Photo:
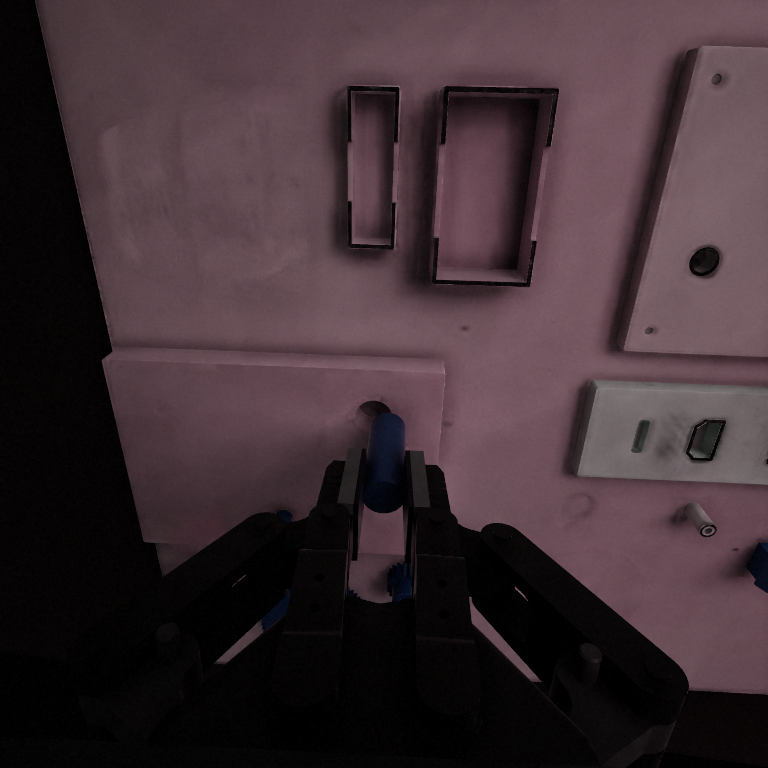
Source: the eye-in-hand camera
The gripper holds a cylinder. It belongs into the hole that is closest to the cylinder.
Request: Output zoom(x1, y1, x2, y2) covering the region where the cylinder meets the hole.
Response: zoom(320, 380, 470, 530)
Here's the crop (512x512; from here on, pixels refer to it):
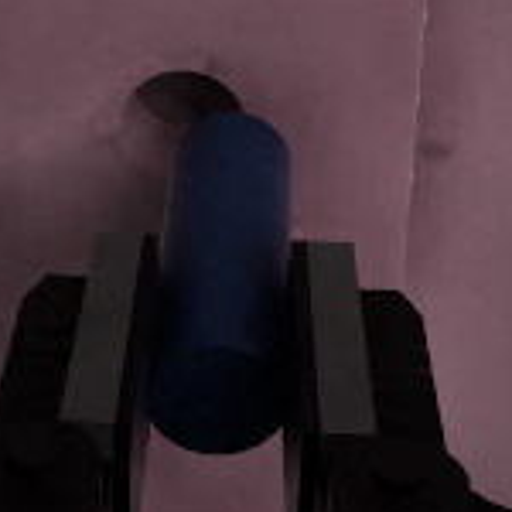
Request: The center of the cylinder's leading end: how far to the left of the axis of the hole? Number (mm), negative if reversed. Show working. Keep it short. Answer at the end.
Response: Leading end at (232,161), hole at (183,126)
Gap along the axis ≈ 5.3 mm
Pushed straight in, it lands at (233,140)
Its miss has a component of 51.4 px to the right
Scale that way ≈ 7.65 px/mm
Offset = 51.4 / 7.65 = 6.7 mm
=> -6.7
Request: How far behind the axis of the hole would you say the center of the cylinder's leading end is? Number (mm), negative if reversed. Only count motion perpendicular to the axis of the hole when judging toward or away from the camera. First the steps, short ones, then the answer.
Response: Leading end at (232,161), hole at (183,126)
Gap along the axis ≈ 5.3 mm
Pushed straight in, it lands at (233,140)
Its miss has a component of 9.0 px away from the viewer
Scale that way ≈ 6.66 px/mm
Offset = 9.0 / 6.66 = 1.4 mm
=> 1.4
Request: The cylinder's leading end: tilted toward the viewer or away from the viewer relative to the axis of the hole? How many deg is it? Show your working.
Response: If it were straight, the cylinder would be seen about 31° from end-on
It's seen about 30° from end-on
Its tail end leans 31 - 30 = 1° toward the viewer, so its leading end points away from the viewer
=> Away, 1°
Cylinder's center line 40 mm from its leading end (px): (219,349)
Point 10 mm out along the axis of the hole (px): (178,166)
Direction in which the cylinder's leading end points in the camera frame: [0.04, -0.43, 0.90]
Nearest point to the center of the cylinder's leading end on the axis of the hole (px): (180,147)
